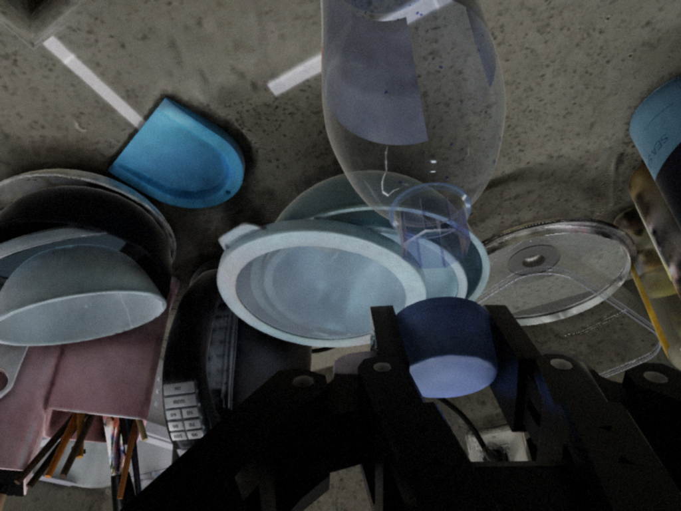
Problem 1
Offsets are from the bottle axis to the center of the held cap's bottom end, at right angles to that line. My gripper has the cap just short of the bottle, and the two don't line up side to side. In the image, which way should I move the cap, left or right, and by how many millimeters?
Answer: Right, 2.6 mm

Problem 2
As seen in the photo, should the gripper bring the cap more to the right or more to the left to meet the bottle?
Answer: It should bring it more to the right.

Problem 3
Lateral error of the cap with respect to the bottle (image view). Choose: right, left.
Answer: Left

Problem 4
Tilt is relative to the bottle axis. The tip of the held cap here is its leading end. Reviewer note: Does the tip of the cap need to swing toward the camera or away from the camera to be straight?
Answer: The tip needs to swing 3° toward the camera.

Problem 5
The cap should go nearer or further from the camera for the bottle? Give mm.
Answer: Further, 3.7 mm.
